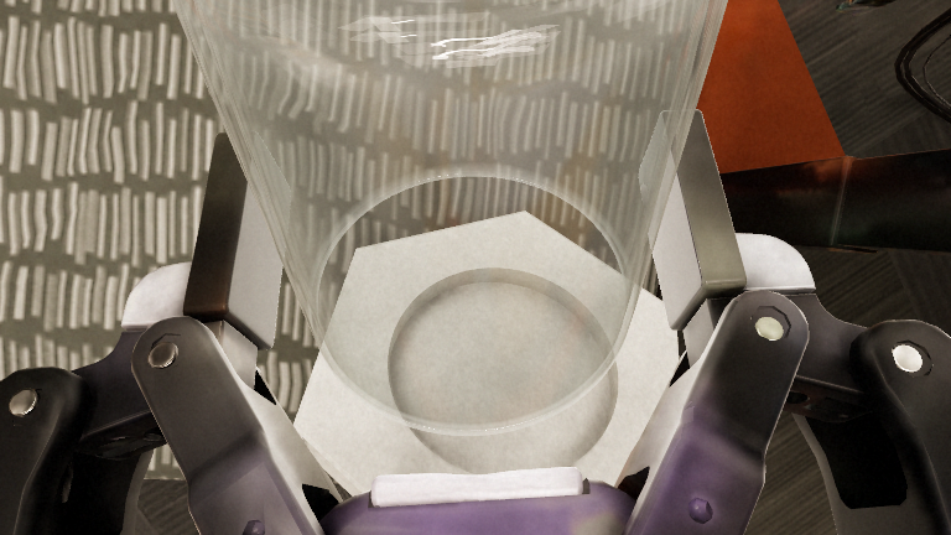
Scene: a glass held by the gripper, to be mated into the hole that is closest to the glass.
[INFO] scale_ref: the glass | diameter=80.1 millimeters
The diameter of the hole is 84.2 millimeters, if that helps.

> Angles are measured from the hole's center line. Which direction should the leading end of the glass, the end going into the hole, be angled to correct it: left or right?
left
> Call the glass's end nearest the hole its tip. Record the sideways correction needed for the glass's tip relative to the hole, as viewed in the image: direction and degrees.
Left, 8°
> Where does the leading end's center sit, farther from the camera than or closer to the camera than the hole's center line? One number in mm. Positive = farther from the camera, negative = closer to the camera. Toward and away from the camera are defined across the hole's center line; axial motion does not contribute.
-18
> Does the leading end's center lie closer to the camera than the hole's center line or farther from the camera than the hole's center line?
closer
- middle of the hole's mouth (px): [504, 361]
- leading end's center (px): [470, 284]
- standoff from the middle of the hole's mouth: 67 mm
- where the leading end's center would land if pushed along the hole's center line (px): [450, 393]
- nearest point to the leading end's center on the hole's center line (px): [542, 247]
